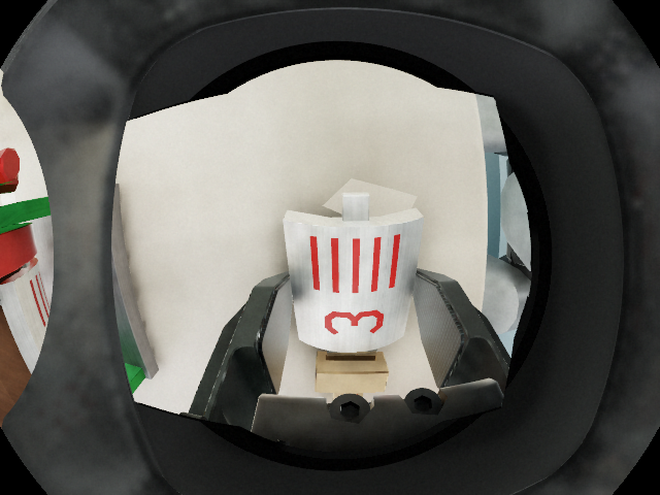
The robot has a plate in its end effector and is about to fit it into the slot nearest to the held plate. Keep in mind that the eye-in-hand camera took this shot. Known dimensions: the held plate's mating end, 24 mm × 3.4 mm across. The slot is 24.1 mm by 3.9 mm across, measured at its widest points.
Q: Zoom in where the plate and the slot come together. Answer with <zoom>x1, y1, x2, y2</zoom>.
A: <zoom>260, 160, 540, 440</zoom>
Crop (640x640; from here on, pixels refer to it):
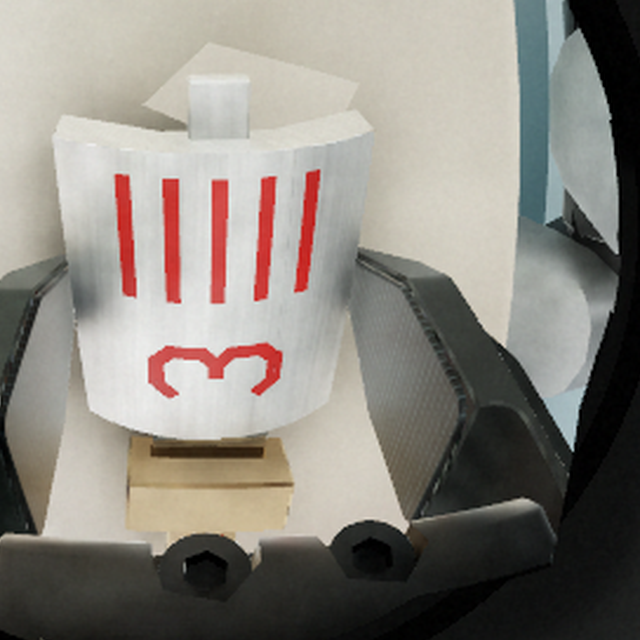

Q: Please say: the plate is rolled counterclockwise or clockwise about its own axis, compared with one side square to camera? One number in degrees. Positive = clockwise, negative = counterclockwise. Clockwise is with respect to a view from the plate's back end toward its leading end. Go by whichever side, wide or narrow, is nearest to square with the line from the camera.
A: -5.2

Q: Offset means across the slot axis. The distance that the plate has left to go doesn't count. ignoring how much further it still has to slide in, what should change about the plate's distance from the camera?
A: make it closer

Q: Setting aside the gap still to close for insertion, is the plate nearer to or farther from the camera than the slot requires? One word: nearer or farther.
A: farther

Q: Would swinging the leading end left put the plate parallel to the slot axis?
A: yes

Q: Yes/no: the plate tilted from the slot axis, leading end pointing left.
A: no

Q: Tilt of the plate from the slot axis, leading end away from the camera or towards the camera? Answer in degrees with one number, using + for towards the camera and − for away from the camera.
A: -13.4

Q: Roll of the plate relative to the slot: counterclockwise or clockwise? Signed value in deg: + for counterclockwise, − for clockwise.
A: -0.6
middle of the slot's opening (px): (208, 452)
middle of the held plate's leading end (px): (209, 440)
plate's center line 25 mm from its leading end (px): (213, 356)
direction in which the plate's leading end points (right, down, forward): [0.03, 0.89, 0.46]
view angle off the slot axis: 51.3°
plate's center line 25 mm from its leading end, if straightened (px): (220, 339)
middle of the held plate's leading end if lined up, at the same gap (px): (209, 446)
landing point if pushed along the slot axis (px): (209, 446)
